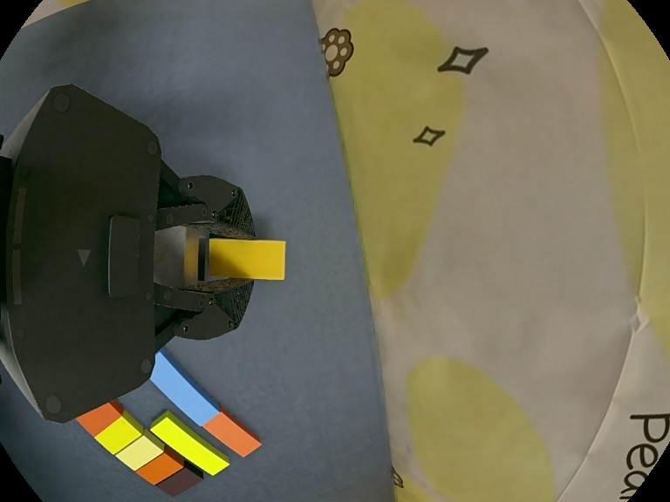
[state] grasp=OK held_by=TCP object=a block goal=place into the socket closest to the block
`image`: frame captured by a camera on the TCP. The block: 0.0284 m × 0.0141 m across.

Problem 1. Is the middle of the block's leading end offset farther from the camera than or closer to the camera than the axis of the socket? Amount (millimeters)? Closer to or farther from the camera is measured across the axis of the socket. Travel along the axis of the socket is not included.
Hard to tell from this view: probably between 0.0 mm and 13.0 mm farther. I'd look again from closer, or from another side.

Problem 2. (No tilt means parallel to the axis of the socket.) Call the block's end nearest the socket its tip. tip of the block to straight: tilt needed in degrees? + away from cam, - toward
-4°

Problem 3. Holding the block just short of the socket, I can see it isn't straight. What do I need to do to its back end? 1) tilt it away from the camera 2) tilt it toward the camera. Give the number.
1

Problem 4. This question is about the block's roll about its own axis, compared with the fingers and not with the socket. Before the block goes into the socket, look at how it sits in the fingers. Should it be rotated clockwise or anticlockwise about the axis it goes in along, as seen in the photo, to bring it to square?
It should be rotated clockwise.

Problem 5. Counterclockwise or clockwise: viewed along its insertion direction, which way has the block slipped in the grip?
It has slipped counterclockwise in the grip.

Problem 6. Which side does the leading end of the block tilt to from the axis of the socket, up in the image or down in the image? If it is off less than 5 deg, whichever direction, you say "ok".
ok

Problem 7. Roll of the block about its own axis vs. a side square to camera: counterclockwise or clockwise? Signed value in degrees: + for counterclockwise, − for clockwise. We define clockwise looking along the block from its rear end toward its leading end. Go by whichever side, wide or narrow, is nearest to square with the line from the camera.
6
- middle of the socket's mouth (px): (201, 260)
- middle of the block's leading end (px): (211, 256)
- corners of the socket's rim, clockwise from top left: (199, 237), (206, 238), (204, 281), (197, 284)
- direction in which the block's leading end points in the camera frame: [-0.99, -0.04, -0.14]
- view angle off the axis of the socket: 74 deg
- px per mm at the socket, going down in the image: 1.3
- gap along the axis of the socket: 6.2 mm
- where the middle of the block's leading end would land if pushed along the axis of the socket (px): (204, 256)
